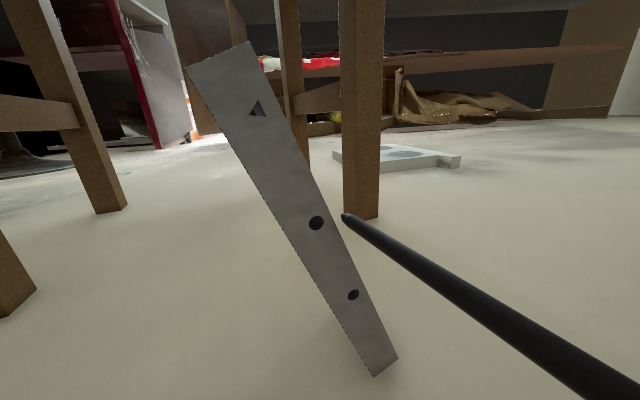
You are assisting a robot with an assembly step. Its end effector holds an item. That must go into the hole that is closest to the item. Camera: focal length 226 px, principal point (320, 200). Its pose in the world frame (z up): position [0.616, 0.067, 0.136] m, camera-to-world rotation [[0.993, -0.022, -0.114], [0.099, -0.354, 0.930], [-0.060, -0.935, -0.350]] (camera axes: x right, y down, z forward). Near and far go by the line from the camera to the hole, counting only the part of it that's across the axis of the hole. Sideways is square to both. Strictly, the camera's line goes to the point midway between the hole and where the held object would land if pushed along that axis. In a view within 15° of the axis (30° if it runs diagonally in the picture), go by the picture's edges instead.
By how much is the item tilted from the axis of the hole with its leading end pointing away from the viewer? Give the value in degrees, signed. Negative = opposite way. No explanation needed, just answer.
3.4
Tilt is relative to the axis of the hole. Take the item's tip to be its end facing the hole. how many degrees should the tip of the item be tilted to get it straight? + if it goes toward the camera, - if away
+3.4°
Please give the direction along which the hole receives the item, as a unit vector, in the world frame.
[-0.44, 0.90, 0.00]
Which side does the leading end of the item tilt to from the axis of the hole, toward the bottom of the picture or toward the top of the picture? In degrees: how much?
down, 3.2 degrees
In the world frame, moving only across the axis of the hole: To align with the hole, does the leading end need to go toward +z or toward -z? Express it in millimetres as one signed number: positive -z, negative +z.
1.4
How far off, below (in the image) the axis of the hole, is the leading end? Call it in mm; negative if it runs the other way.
-8.6
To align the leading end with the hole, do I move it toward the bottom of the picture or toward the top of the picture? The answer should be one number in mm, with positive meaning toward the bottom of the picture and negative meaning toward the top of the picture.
8.6
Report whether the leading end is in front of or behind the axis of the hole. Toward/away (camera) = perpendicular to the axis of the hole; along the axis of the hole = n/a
behind
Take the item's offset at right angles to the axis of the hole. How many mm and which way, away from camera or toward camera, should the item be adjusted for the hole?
4.9 mm toward the camera.
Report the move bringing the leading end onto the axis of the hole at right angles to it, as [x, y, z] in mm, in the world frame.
[-8.8, -4.3, -1.4]
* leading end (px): (342, 215)
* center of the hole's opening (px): (316, 223)
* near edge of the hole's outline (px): (311, 218)
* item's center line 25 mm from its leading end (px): (384, 243)
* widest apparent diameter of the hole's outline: 16 px
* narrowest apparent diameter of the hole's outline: 14 px
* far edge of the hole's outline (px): (321, 227)
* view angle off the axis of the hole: 31.3 degrees
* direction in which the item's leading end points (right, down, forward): [-0.35, -0.23, 0.91]
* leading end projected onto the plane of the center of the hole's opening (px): (341, 214)
